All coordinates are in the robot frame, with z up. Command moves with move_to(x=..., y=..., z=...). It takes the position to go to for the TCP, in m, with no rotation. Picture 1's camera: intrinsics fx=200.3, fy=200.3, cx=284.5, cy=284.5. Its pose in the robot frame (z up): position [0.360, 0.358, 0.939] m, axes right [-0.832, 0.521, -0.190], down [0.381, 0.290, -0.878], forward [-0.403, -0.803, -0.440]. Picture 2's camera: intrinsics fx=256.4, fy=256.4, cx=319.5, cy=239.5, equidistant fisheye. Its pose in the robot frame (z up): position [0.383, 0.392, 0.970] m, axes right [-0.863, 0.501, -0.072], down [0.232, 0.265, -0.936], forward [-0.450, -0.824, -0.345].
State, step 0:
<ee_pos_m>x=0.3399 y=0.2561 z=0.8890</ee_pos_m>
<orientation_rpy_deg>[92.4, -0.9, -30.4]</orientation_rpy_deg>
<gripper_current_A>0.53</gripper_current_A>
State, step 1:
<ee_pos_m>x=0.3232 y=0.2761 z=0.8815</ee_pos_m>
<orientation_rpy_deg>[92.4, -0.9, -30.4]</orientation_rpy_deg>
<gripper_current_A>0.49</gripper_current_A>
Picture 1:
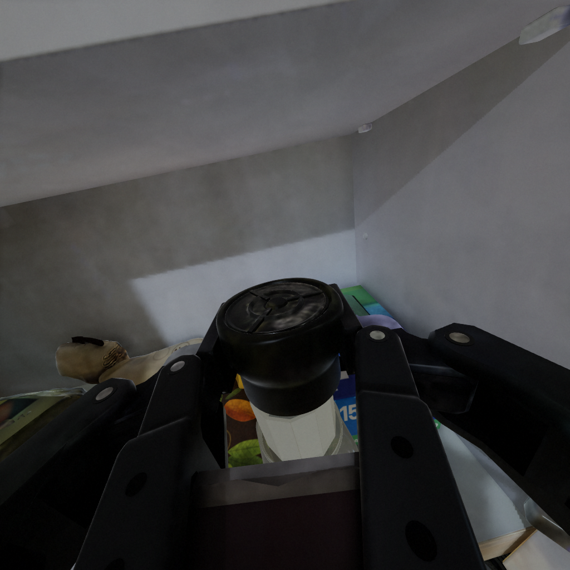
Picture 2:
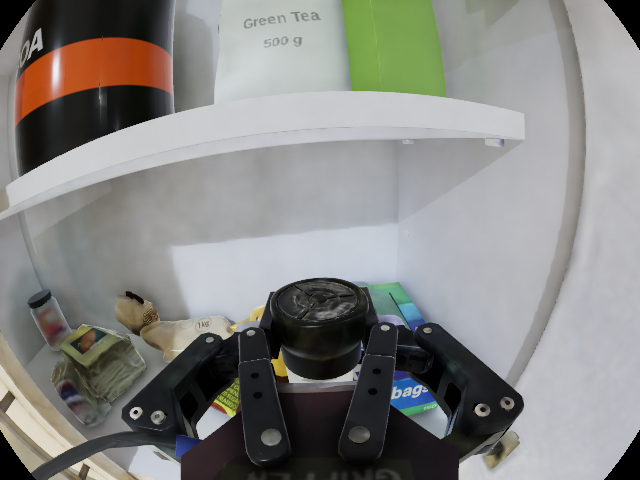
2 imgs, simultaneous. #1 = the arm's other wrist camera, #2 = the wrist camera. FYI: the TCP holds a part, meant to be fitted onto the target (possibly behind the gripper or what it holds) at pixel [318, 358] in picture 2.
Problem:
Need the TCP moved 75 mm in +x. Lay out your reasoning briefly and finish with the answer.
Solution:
Now at x=0.3232 y=0.2761 z=0.8815
Move by x=0.0750 y=0.0000 z=0.0000
x: 0.3232 + 0.0750 = 0.3982
y: 0.2761 + 0.0000 = 0.2761
z: 0.8815 + 0.0000 = 0.8815
Answer: move_to(x=0.3982, y=0.2761, z=0.8815)
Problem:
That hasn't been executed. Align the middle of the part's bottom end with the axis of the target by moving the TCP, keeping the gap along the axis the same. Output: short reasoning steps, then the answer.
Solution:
Now at x=0.3232 y=0.2761 z=0.8815
Move by x=0.0023 y=-0.0008 z=0.0000
x: 0.3232 + 0.0023 = 0.3255
y: 0.2761 - 0.0008 = 0.2753
z: 0.8815 + 0.0000 = 0.8815
Answer: move_to(x=0.3255, y=0.2753, z=0.8815)
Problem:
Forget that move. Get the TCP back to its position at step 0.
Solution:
move_to(x=0.3399, y=0.2561, z=0.8890)
